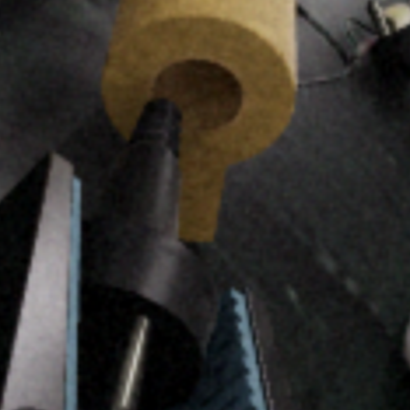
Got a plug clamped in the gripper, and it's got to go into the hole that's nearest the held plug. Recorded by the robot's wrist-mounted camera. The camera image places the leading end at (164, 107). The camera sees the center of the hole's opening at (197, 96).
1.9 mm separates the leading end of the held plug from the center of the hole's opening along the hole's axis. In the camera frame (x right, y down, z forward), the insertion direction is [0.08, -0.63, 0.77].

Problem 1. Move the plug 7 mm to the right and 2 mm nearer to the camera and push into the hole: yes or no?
No. Tilt the plug's rear end 3° to the right, pivoting on its leading end. Then make that move, and push it straight in.
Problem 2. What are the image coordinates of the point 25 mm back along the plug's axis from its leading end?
(144, 186)
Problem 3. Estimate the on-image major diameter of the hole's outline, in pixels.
92
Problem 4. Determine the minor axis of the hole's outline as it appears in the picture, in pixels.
72
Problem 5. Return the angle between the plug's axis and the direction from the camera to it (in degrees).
38
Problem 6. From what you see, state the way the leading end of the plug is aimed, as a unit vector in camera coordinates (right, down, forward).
[0.13, -0.61, 0.78]
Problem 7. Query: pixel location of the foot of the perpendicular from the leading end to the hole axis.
(196, 101)
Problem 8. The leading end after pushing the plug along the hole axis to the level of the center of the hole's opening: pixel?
(164, 101)
